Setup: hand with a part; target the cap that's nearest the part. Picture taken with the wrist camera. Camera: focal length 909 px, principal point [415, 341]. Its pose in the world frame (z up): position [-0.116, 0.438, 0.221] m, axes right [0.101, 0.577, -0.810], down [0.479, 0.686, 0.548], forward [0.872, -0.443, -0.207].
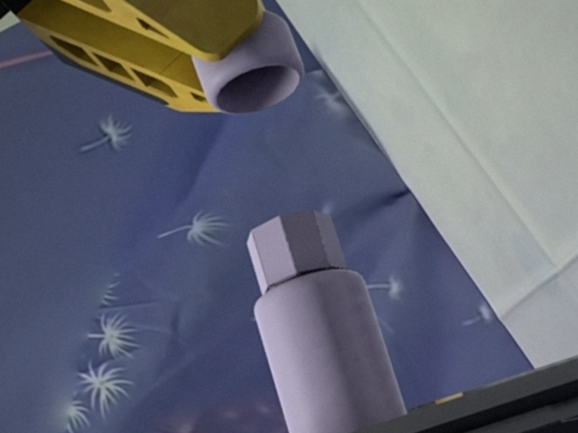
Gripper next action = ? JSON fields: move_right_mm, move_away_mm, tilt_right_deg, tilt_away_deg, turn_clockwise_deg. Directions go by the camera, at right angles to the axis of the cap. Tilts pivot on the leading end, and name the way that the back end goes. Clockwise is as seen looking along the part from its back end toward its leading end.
{"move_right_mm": 4.1, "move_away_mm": 11.8, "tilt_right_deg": 3, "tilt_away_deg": 1, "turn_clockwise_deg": 0}
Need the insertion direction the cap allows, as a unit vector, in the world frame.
[-0.34, -0.91, -0.25]
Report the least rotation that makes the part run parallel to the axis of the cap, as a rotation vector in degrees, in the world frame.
[-3, 1, -1]
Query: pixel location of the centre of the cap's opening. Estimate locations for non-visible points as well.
[258, 89]
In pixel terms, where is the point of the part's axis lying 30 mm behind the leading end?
[333, 376]
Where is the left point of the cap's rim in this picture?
[216, 104]
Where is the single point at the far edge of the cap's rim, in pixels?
[264, 108]
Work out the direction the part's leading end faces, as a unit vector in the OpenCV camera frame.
[-0.30, -0.93, 0.19]
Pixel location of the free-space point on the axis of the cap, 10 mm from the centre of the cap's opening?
[274, 131]
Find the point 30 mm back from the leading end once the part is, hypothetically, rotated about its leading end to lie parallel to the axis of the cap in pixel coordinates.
[342, 374]
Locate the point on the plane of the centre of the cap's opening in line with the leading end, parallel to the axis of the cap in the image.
[229, 69]
